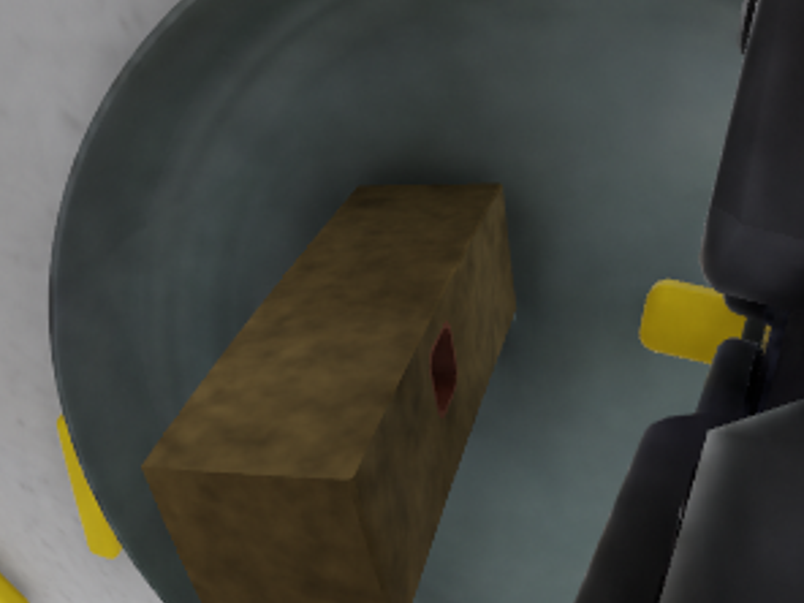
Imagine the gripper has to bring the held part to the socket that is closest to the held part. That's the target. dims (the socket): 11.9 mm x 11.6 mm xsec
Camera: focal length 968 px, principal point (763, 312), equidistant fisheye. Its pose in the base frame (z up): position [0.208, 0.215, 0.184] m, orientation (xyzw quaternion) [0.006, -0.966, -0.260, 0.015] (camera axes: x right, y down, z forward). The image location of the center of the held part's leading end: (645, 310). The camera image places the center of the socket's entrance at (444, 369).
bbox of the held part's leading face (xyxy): [634, 275, 655, 347]
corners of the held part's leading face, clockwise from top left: (655, 275), (642, 334), (634, 347), (647, 285)
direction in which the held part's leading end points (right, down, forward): [-0.97, -0.22, -0.04]
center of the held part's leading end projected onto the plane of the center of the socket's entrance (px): (450, 310)
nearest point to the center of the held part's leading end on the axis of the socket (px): (642, 371)
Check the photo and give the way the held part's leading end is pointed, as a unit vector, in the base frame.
[0.98, -0.19, -0.10]
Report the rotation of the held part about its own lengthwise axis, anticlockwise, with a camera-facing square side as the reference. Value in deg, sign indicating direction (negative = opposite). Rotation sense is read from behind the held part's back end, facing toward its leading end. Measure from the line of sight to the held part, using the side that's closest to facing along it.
12
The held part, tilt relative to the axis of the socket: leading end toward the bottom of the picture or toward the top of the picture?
up
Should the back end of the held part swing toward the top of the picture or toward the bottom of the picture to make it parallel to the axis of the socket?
up
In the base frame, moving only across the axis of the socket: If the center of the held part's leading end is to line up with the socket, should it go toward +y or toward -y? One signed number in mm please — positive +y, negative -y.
6.5
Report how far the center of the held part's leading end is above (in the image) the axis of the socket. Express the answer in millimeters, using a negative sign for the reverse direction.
9.7
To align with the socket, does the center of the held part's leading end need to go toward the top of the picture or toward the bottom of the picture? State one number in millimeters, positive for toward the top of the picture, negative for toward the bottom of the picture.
-9.7
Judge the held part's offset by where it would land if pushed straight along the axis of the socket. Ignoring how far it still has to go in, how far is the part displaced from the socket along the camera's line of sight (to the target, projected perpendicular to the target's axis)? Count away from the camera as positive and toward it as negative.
+3.4 mm
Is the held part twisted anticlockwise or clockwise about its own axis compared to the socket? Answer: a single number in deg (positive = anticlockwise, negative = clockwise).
-19
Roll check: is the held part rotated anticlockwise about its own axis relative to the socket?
no
